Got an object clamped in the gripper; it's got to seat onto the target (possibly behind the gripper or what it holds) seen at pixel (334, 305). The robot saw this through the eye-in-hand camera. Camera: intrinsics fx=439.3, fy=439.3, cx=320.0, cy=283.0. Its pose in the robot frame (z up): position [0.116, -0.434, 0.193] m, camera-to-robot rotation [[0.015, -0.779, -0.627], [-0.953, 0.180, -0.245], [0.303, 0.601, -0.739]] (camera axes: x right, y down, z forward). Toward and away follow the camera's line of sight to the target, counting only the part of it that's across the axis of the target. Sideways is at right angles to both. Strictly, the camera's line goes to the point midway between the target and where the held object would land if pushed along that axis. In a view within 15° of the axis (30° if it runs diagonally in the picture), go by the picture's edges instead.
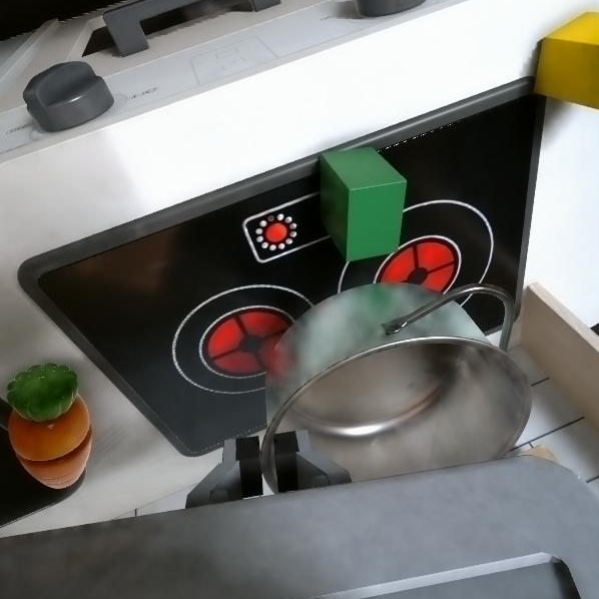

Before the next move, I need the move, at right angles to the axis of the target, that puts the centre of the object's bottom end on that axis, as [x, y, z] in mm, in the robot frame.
[-2.5, 1.6, 0.0]
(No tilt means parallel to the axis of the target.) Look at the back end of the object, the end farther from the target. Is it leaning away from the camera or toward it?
Toward it
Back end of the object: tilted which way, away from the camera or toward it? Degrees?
Toward the camera, 7°
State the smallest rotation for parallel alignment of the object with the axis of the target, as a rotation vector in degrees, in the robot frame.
[7, -5, 0]
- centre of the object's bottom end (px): (368, 360)
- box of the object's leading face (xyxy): [276, 284, 456, 421]
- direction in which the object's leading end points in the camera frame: [-0.18, -0.55, 0.81]
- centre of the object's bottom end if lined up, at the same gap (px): (365, 364)
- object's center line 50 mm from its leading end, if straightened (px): (411, 442)
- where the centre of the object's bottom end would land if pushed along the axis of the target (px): (337, 301)
